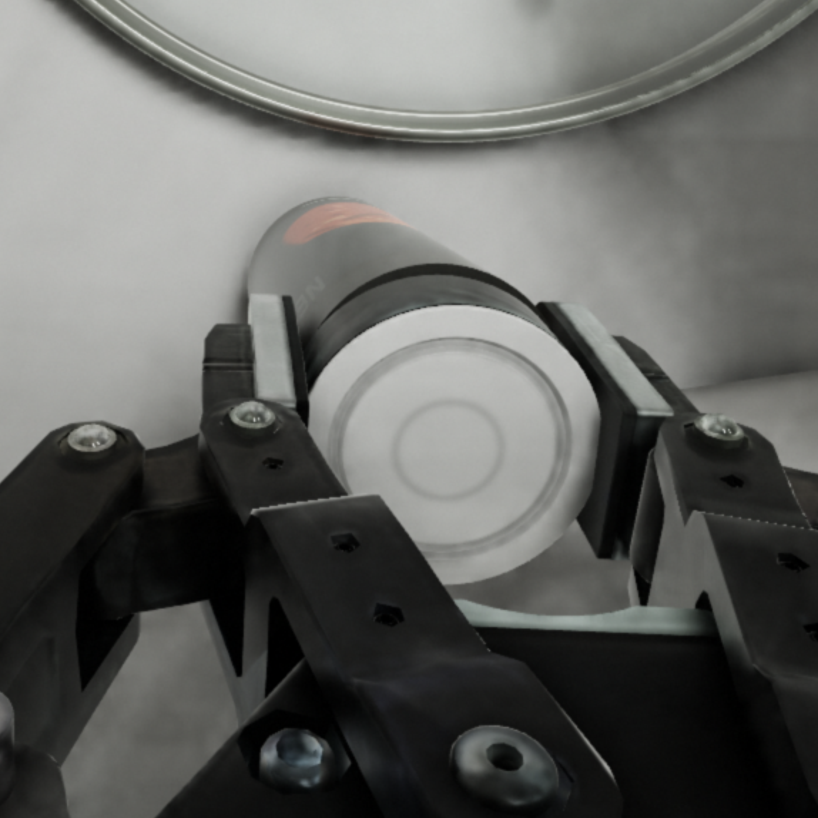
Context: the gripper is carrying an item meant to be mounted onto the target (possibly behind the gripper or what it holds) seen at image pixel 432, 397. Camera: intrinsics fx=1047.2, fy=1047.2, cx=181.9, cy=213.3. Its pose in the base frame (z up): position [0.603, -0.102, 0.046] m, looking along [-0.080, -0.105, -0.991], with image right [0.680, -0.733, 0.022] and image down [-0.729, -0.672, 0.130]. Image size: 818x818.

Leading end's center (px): (428, 408)

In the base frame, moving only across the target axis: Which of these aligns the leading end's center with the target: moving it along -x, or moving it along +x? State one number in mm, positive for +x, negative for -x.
1.3

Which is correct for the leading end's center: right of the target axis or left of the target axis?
Left

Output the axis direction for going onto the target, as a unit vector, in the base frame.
[0.00, 0.00, -1.00]
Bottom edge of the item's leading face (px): (420, 534)

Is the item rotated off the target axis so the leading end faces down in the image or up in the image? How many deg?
7° up

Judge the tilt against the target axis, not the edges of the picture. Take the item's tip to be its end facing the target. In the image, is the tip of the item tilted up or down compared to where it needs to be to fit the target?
up

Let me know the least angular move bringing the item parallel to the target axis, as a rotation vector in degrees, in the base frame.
[-3, 7, 0]
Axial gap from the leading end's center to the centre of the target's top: 4.2 mm

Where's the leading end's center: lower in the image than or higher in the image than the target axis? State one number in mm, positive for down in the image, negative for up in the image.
0.3
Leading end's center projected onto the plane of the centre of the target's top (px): (421, 399)
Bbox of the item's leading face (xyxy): [287, 274, 570, 534]
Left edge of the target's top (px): (295, 398)
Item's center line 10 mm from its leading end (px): (443, 441)
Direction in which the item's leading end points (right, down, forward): [0.02, -0.25, 0.97]
